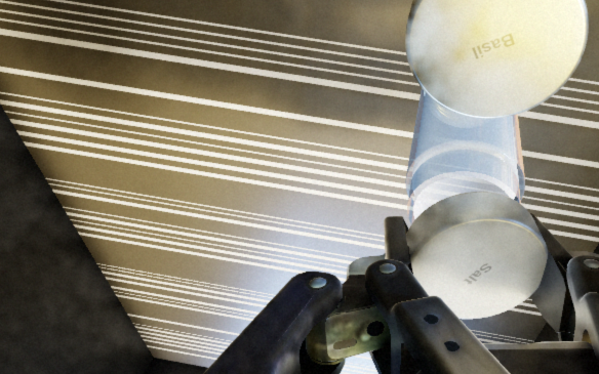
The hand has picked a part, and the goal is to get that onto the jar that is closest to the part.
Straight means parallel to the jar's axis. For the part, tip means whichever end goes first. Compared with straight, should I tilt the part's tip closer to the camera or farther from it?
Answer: Closer to the camera.
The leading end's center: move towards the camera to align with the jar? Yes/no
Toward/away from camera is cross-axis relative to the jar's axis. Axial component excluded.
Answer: yes
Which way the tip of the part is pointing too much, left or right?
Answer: It points too much to the left.
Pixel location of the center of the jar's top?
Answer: (463, 191)
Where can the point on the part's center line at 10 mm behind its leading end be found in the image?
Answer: (475, 266)
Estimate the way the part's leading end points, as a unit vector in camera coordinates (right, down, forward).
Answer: [-0.04, -0.57, 0.82]
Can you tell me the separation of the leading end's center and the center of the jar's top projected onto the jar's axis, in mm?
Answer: 22.7
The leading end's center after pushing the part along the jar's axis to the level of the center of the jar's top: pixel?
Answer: (470, 198)
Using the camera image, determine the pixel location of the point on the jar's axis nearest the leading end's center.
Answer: (462, 238)
